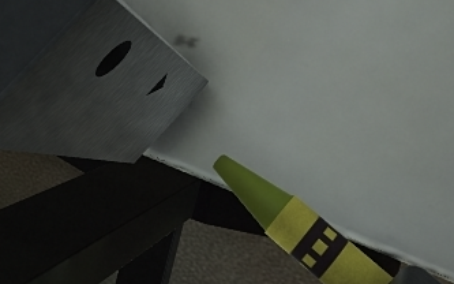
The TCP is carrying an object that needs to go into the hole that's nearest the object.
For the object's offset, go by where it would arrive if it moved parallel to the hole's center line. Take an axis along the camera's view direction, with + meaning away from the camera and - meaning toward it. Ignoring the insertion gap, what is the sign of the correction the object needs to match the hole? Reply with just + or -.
-
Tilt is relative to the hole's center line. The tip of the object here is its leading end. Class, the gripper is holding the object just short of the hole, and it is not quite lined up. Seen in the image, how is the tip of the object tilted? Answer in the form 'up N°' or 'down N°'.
down 3.1°
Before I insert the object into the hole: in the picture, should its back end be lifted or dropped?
Dropped
